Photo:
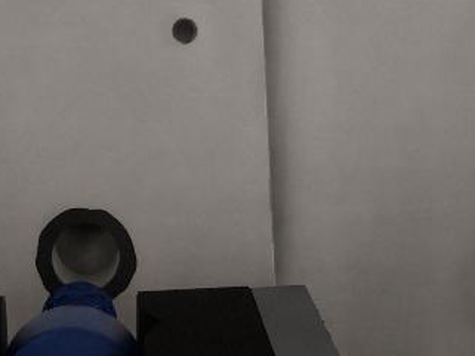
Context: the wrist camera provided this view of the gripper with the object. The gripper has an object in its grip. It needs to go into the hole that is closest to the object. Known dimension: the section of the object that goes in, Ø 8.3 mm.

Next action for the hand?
Move the object 2.2 mm toward the top of the picture. Then slide it straight in.
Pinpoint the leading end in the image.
(78, 319)
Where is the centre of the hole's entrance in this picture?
(85, 257)
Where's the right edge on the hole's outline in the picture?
(119, 257)
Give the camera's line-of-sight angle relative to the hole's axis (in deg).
11.7
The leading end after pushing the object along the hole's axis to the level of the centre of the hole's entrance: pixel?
(83, 275)
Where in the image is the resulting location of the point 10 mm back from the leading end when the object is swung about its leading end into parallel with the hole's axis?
(75, 347)
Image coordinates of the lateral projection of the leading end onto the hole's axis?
(81, 298)
